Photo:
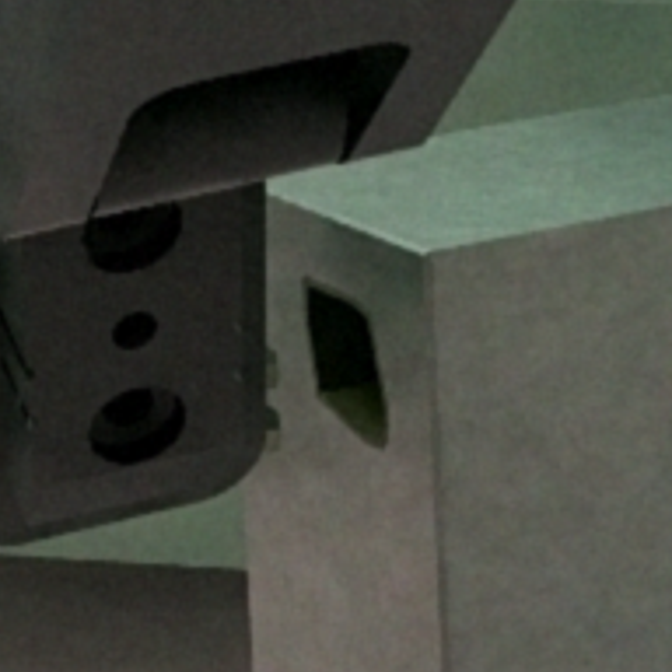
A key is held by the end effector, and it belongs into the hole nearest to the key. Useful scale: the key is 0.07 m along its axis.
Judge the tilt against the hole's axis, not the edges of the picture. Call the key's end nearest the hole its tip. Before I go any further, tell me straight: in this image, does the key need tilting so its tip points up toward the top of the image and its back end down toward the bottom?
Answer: Yes
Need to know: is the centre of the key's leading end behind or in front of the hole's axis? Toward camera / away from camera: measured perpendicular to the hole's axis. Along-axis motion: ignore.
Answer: Behind
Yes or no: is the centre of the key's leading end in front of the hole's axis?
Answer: No
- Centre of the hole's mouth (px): (345, 363)
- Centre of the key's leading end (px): (279, 394)
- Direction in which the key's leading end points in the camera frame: [0.95, -0.04, 0.31]
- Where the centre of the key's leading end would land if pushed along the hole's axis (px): (335, 383)
